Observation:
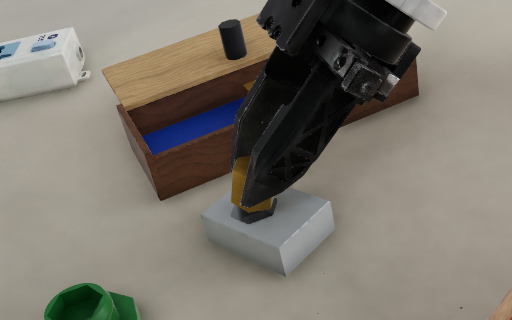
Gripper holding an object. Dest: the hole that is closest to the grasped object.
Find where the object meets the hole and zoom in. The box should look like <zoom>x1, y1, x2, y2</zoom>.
<zoom>200, 150, 300, 250</zoom>
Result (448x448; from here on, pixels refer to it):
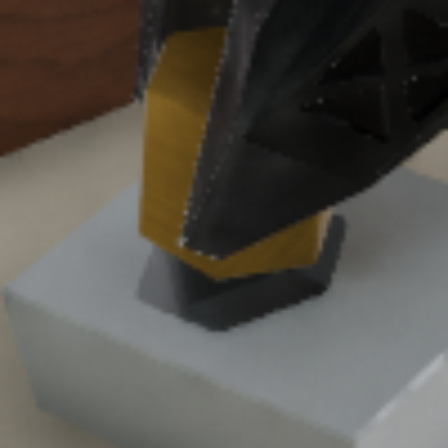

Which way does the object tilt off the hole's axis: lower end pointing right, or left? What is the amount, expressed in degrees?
15° left
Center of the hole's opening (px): x=242, y=258
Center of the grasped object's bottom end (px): x=236, y=223
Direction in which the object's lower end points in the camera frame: [-0.06, 0.84, 0.54]
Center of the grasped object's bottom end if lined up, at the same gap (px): x=233, y=224
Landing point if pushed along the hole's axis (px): x=244, y=258
